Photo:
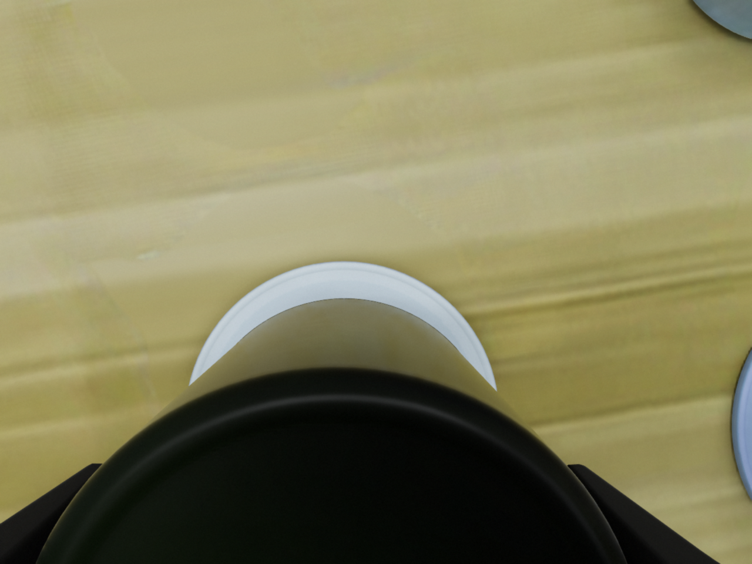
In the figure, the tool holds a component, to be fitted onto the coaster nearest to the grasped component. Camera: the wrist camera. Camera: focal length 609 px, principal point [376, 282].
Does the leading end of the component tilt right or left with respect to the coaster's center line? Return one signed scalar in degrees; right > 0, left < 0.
0.2
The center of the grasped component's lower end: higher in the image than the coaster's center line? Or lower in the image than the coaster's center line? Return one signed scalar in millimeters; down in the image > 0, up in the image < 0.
1.9
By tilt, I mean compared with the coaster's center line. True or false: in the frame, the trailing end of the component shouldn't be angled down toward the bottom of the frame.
True
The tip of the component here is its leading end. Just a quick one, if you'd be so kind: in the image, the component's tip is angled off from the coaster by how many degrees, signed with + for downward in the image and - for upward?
-2.9°
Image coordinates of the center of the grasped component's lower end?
[344, 444]
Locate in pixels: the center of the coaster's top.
[343, 418]
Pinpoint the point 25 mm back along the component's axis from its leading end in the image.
[343, 479]
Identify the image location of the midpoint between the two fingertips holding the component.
[340, 489]
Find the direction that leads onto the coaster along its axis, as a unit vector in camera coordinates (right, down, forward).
[-0.04, -0.01, 1.00]
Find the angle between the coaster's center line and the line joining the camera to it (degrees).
13.3
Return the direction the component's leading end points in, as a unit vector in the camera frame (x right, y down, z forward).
[-0.04, -0.06, 1.00]
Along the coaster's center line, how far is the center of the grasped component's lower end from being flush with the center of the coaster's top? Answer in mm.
Hard to tell from nearly end-on: roughly 14 to 35 mm. A side view would help.
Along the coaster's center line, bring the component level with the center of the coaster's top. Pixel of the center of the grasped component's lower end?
[345, 424]
